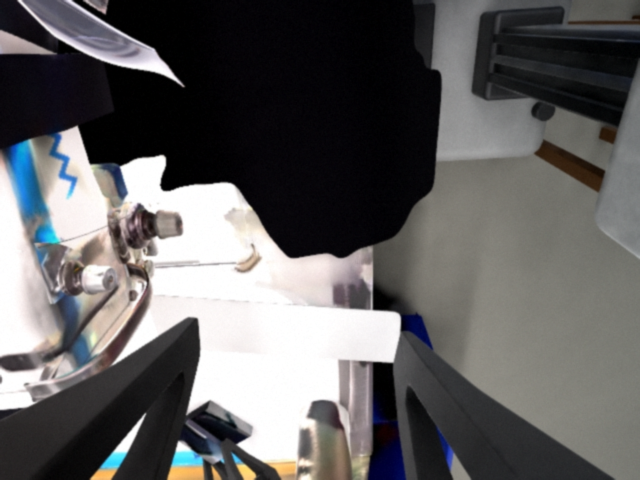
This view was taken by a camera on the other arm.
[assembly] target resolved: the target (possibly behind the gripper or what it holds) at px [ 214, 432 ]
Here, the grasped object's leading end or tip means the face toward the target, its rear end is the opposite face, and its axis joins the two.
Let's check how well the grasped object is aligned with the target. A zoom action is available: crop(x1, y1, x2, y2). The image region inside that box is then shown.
crop(110, 330, 260, 480)
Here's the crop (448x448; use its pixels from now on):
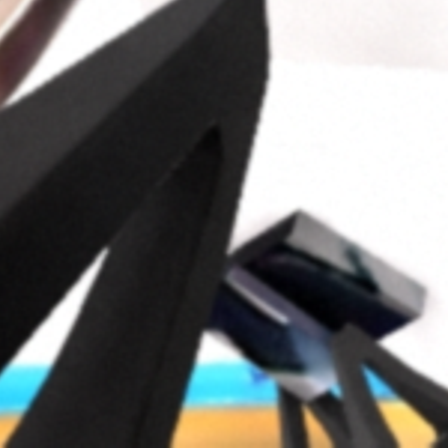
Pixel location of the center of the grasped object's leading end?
x=274, y=325
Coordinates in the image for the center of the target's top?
x=312, y=305
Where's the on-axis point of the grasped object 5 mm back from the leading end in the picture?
x=270, y=336
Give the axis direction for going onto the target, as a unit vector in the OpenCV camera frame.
[0.00, -0.48, 0.88]
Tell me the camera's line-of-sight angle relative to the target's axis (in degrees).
56 deg
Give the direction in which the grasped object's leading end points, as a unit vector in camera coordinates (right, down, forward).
[0.06, -0.41, 0.91]
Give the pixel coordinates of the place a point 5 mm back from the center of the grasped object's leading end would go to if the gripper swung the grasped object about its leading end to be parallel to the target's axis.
x=270, y=336
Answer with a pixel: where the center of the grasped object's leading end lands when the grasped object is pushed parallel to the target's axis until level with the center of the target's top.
x=283, y=290
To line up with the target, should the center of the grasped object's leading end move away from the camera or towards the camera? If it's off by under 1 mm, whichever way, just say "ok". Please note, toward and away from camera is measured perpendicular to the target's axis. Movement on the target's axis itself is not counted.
away
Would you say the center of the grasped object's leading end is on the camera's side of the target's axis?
yes
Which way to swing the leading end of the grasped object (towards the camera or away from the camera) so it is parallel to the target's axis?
towards
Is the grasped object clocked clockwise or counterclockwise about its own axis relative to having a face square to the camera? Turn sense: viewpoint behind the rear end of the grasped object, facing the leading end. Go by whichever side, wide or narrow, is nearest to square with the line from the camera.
clockwise
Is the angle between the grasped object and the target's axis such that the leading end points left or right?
right
